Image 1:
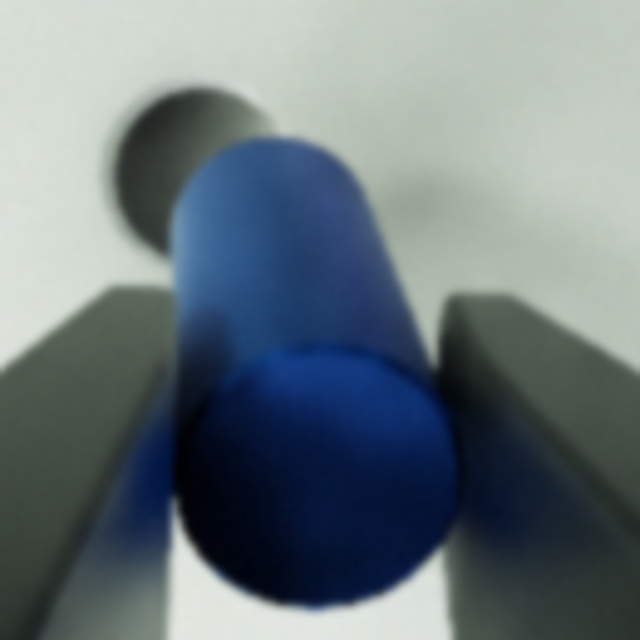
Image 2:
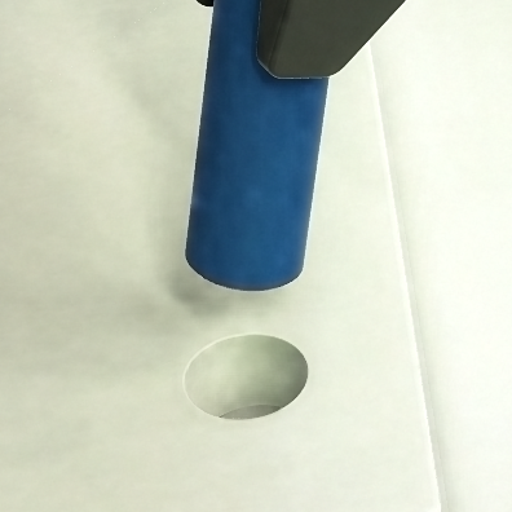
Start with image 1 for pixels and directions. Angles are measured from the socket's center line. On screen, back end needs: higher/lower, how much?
Higher, 15.4°
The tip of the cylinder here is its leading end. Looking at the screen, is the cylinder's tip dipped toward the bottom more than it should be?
No
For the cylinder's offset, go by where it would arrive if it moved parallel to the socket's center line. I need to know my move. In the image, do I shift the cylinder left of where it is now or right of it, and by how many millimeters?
Left of it, 6.2 mm
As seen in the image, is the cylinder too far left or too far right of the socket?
Too far right
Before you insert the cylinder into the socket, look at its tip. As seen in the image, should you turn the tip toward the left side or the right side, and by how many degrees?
The right side, 2.4 degrees
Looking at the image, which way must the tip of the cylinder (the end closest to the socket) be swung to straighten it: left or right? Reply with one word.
right
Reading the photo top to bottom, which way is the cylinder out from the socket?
Toward the bottom
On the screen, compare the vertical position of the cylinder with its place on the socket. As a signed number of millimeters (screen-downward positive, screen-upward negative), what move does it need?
-4.9 mm
